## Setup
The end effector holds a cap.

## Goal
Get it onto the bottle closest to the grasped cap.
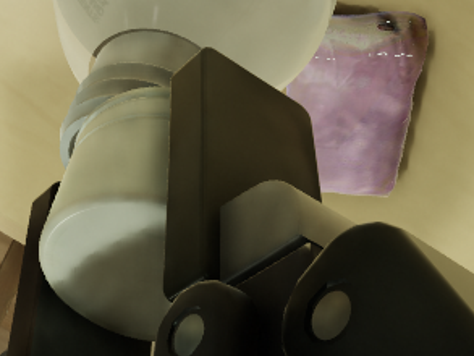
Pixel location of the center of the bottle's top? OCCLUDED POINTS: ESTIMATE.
(129, 165)
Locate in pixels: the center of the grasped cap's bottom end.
(174, 168)
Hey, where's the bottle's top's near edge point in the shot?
(143, 116)
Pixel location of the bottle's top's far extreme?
(117, 208)
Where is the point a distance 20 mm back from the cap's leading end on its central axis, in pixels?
(149, 262)
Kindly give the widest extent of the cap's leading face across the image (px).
202 px
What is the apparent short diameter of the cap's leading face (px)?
149 px
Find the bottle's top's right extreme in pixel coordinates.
(199, 187)
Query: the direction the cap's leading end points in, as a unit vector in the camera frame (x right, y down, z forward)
[0.23, -0.60, 0.76]
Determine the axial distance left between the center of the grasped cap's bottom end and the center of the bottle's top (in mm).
5 mm
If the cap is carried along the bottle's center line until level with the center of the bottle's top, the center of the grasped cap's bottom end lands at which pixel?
(180, 146)
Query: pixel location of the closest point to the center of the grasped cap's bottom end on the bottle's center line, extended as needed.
(121, 186)
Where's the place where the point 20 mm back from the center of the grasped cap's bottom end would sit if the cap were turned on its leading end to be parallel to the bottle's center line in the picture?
(144, 270)
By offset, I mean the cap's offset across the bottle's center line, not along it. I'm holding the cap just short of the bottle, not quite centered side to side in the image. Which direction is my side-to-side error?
Rightward.
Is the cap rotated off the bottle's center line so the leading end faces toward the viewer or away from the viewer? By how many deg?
Away, 6.3°
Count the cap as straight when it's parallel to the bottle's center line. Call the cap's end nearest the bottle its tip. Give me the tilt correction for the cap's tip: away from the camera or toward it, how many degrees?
Toward the camera, 6.3°
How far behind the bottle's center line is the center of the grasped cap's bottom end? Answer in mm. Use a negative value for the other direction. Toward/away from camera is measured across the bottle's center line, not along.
-9
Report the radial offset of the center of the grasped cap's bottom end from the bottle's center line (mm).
11 mm
